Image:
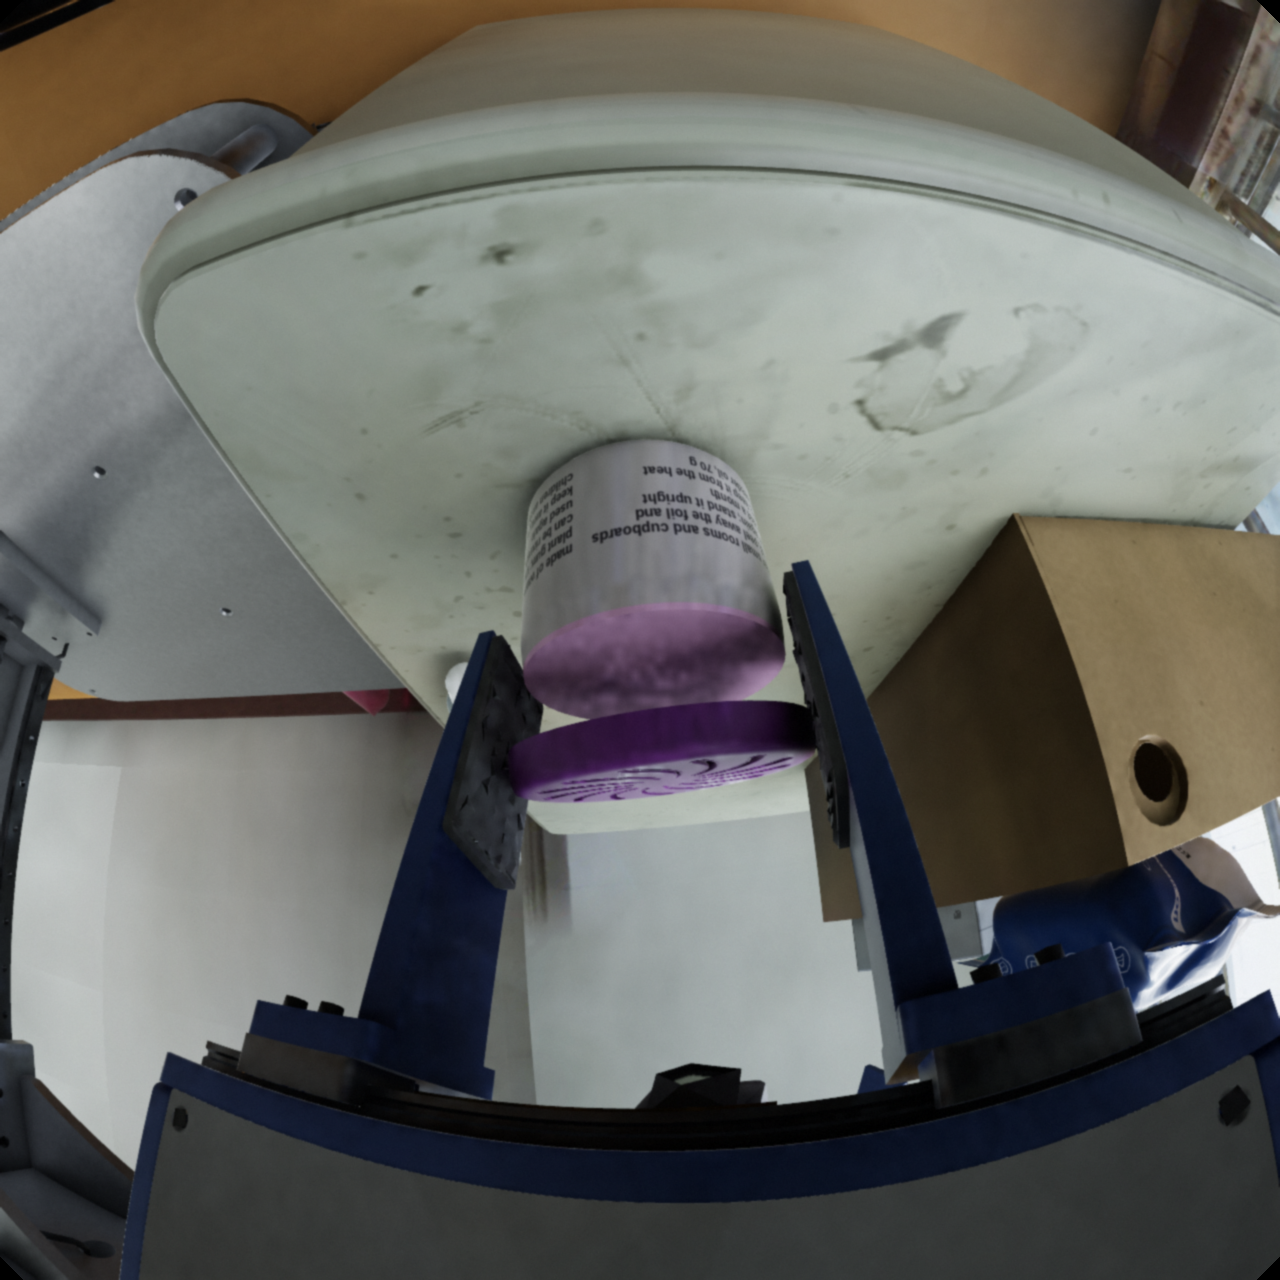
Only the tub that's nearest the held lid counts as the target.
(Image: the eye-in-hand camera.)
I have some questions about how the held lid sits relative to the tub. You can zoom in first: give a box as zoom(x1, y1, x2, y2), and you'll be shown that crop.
zoom(370, 520, 790, 940)
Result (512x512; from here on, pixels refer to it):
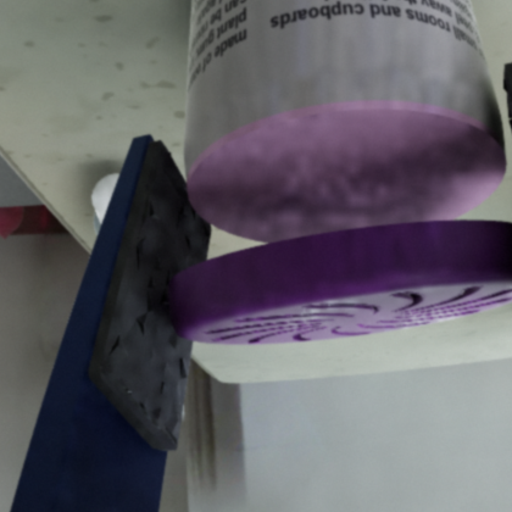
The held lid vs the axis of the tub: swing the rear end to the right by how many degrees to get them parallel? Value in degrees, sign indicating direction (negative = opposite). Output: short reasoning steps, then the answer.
Leading end at [354, 271]
10 mm back along its center line: [362, 329]
If it were straight, that would be at [359, 328]
The difference has a component of 2.3 px to the right
At about 6.07 px/mm, that's 2.3 / 6.07 = 0.4 mm
Its rear end leans asin(0.4 / 10) = 2° that way, so its leading end points to the left
Final answer: -2
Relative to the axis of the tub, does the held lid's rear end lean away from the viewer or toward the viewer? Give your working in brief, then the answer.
If it were straight, the held lid would be seen about 72° from end-on
It's seen about 80° from end-on
Its rear end leans 80 - 72 = 8° away from the viewer, so its leading end points toward the viewer
Final answer: away
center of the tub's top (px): [348, 190]
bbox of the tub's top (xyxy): [190, 110, 507, 246]
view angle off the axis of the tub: 66°
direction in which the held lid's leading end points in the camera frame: [-0.13, -0.93, 0.34]
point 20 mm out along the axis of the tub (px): [359, 299]
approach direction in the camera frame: [-0.08, -0.88, 0.46]
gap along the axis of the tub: 15.1 mm
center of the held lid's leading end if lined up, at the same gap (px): [356, 272]
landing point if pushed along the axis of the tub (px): [346, 189]
